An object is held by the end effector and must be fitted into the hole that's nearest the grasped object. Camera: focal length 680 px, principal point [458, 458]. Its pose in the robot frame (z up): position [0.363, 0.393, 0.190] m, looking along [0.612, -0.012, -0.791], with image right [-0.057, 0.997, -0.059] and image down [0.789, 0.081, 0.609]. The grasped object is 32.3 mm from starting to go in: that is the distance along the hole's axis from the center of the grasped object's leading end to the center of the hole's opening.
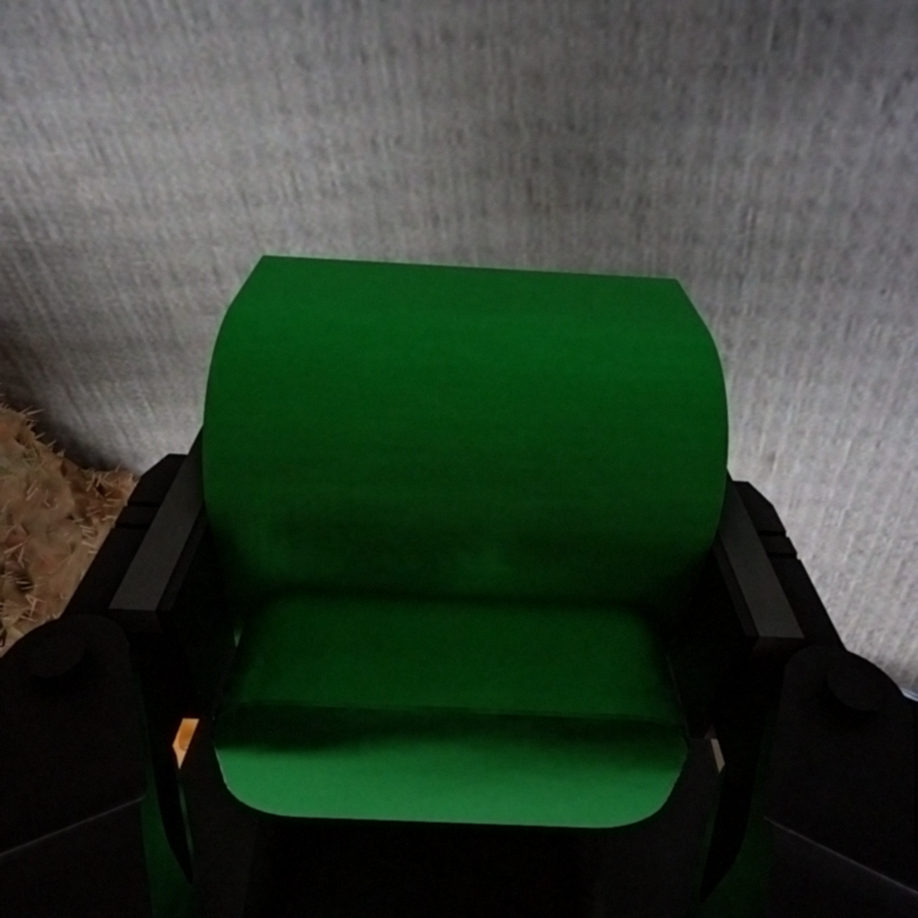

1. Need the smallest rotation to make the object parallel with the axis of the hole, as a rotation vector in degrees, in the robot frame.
[0, 1, 0]
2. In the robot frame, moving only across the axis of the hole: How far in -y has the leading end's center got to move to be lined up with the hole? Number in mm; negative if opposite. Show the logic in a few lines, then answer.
Move right ≈ -0.9 mm, along [0.00, 1.00, -0.01]
Move away from the camera ≈ -5.7 mm, along [0.00, -0.01, -1.00]
y: -0.9 × 1.0 + -5.7 × -0.01 = -0.8 mm
=> +0.8
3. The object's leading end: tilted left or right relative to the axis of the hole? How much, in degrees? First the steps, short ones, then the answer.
Leading end at [449, 662]
50 mm back along its center line: [467, 419]
If it were straight, that would be at [468, 421]
The difference has a component of 0.7 px left
At about 7.94 px/mm, that's 0.7 / 7.94 = 0.1 mm
Its back end leans asin(0.1 / 50) = 0° that way
=> 0°
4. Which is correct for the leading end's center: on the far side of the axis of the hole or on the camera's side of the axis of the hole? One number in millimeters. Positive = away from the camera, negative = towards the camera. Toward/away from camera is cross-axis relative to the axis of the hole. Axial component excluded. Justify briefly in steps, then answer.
Leading end at [449, 662], hole at [434, 788]
Gap along the axis ≈ 32.3 mm
Pushed straight in, it lands at [441, 760]
Its miss has a component of 28.4 px away from the camera
Scale that way ≈ 4.99 px/mm
Offset = 28.4 / 4.99 = 5.7 mm
=> +5.7
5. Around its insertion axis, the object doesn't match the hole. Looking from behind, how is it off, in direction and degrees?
Counter-clockwise by 3°
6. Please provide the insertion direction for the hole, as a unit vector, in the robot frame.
[1.00, 0.00, 0.00]
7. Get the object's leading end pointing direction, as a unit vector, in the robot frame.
[1.00, 0.00, 0.01]
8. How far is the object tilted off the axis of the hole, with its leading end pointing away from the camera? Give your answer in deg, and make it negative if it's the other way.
-1
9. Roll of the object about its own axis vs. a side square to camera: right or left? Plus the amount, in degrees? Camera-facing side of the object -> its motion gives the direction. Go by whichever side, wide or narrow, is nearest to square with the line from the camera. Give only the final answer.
Right, 2°
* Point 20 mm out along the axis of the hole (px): [438, 732]
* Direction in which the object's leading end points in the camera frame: [-0.06, 0.80, 0.60]
